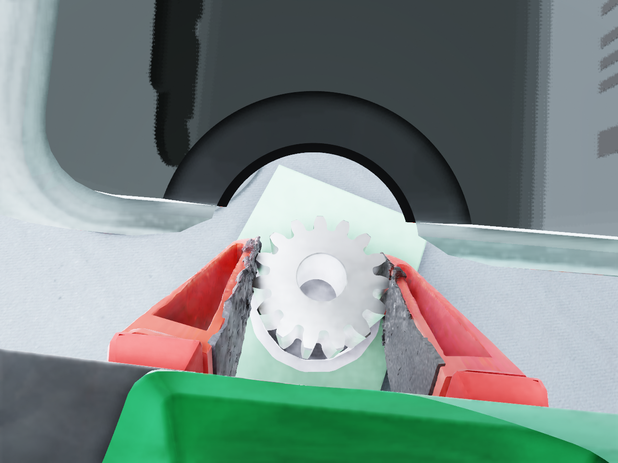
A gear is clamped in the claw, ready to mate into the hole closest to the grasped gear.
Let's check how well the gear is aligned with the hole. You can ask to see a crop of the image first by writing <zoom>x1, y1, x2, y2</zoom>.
<zoom>210, 200, 420, 410</zoom>
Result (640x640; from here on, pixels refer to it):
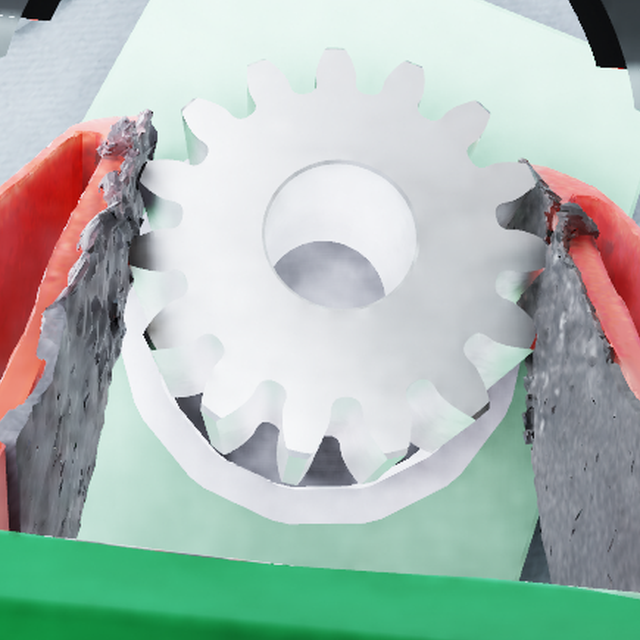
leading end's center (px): (324, 300)
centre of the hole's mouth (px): (323, 301)
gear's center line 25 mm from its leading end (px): (340, 233)
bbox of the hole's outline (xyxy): [148, 137, 497, 489]
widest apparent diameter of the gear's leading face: 350 px
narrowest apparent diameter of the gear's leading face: 339 px
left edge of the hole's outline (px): (146, 300)
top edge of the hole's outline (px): (321, 135)
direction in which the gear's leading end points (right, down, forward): [-0.04, 0.45, 0.89]

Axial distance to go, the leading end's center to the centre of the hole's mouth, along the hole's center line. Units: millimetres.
Hard to tell when looking along the axis: about 0 to 12 mm. A side view would help.
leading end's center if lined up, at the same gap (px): (324, 298)
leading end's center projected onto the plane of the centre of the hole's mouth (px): (323, 304)

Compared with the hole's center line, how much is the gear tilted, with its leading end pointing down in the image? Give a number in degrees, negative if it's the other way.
5.8

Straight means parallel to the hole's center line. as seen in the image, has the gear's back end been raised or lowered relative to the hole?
it's been raised.
